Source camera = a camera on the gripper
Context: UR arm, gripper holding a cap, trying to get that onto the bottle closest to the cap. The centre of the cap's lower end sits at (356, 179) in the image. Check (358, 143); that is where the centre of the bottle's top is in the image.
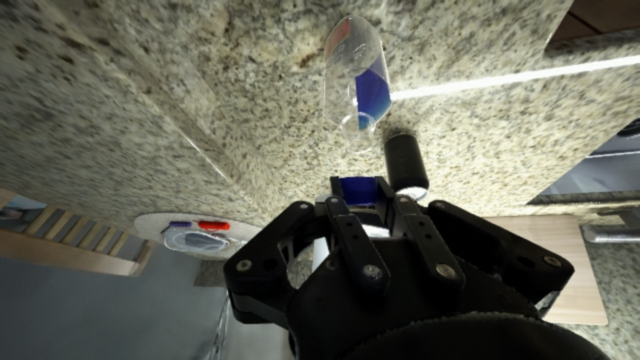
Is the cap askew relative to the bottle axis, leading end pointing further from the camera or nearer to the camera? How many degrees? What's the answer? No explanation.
Nearer, 26 degrees
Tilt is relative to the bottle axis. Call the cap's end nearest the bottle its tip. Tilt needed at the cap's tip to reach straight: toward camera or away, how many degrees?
Away, 26°
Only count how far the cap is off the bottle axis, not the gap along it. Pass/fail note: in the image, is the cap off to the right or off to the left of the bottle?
Off to the left
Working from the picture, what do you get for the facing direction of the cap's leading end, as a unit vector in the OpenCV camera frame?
[0.00, -0.99, 0.12]
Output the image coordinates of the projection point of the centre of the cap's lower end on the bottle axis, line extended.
(361, 179)
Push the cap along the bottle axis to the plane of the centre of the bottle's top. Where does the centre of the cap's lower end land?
(354, 142)
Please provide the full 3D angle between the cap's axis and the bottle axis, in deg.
26 degrees
